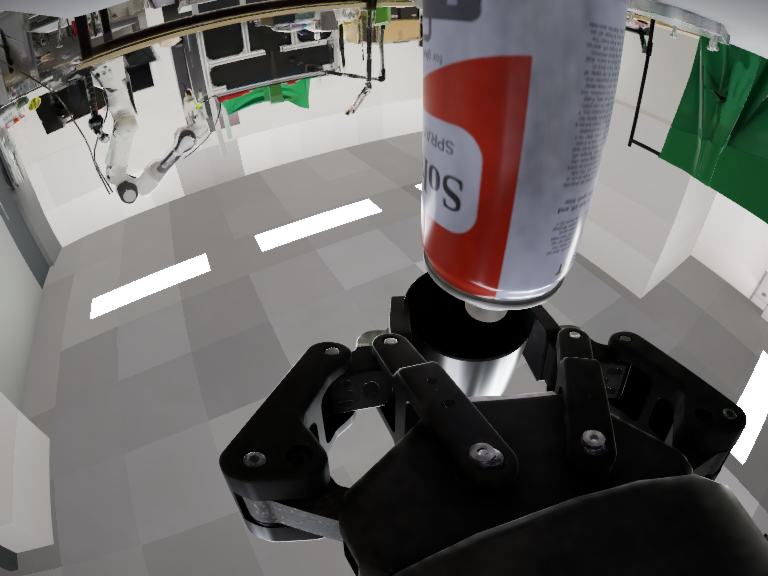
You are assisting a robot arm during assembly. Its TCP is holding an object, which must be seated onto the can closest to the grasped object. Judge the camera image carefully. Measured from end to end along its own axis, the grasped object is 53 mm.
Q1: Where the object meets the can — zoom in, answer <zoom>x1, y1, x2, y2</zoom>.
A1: <zoom>410, 210, 620, 420</zoom>
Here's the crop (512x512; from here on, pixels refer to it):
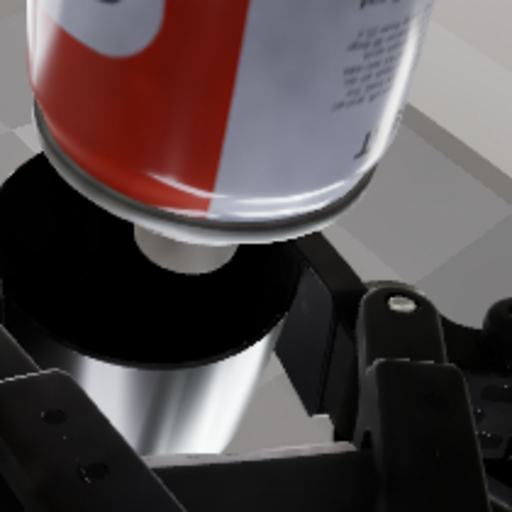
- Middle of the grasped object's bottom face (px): [145, 236]
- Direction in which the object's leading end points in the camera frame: [-0.03, -0.72, -0.69]
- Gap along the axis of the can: 3.0 mm
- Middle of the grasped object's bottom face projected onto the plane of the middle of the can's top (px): [147, 223]
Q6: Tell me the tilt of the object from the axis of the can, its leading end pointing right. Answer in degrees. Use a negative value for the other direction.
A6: 1
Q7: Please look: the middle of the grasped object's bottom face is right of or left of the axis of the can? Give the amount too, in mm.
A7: 6.5 mm left
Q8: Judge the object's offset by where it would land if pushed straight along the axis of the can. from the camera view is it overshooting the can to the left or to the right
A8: to the left
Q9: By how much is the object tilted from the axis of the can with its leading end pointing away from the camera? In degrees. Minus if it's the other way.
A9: -2
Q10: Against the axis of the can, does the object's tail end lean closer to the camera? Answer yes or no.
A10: No
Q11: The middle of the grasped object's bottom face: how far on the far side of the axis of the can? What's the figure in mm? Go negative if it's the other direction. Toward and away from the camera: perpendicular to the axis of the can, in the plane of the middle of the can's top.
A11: 2.0
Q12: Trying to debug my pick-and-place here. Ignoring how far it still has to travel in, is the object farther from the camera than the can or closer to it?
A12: Farther
